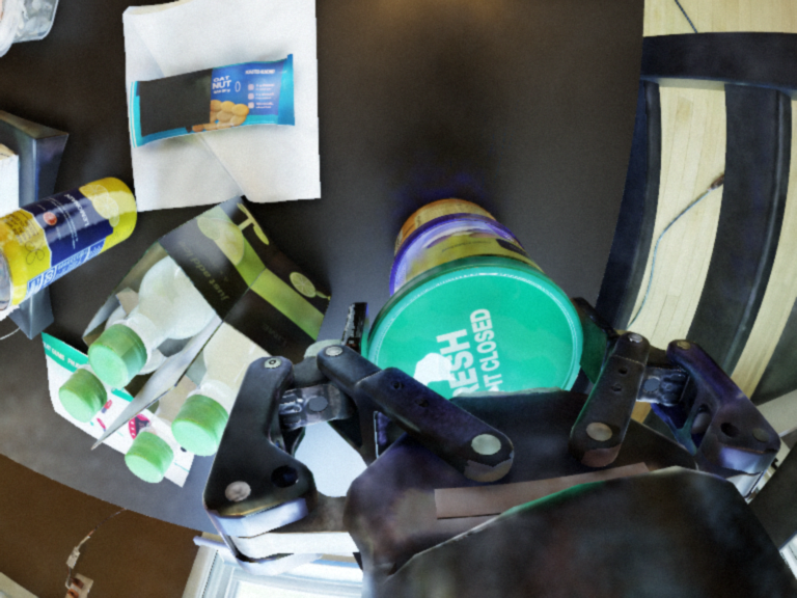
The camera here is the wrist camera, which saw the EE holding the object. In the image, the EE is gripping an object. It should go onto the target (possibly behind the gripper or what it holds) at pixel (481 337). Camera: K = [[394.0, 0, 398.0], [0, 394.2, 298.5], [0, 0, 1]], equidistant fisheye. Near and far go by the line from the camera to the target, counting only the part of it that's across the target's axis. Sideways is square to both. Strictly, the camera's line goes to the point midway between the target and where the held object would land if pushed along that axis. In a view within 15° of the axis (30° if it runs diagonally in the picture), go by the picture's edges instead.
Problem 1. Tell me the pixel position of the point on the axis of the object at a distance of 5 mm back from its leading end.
(478, 368)
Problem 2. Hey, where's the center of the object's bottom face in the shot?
(476, 360)
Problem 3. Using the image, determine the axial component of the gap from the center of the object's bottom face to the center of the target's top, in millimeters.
27.1 mm
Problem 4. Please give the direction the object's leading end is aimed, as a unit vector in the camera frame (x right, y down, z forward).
[0.00, -0.43, 0.90]
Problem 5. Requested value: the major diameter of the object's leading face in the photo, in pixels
217 px
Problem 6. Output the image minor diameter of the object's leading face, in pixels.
178 px
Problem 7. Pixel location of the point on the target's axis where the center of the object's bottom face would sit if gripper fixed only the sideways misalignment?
(492, 371)
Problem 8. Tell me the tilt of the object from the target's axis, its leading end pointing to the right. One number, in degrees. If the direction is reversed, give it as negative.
0
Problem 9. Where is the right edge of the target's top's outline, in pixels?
(563, 310)
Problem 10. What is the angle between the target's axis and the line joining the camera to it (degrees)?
33°
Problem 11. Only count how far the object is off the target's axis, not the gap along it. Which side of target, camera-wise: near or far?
Near.
